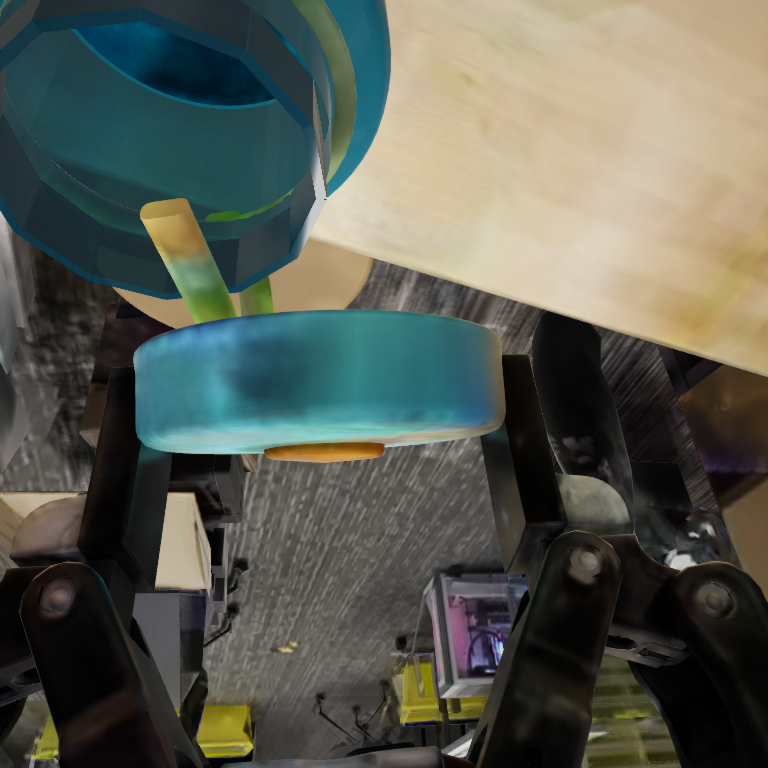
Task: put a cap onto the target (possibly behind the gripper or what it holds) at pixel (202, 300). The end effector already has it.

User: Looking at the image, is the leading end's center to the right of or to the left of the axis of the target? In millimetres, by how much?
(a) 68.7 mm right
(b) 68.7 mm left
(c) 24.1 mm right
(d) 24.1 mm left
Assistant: c
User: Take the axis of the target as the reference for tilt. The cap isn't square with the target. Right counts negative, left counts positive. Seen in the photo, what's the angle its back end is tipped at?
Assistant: -5°
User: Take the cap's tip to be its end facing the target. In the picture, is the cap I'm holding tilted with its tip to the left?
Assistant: Yes
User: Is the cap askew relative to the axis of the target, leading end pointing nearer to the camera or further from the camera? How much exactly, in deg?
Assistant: 27° nearer
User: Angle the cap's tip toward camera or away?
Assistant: away
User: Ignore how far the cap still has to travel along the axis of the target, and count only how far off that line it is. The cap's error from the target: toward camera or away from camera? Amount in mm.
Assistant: Toward camera, 5.0 mm.
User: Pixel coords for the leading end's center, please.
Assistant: (321, 352)
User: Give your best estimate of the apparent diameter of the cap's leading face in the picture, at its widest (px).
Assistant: 367
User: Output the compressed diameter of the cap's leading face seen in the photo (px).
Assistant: 77
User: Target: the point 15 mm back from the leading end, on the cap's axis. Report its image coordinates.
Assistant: (325, 429)
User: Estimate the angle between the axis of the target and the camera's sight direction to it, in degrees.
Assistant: 47
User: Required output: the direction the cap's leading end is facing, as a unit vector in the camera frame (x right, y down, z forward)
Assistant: [-0.06, -0.99, 0.16]
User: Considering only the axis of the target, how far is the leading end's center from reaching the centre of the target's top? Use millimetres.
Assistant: 16.3 mm
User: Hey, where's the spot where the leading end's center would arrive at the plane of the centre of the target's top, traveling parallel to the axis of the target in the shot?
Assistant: (320, 292)
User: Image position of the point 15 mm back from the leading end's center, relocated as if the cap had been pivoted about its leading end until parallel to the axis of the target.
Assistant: (322, 416)
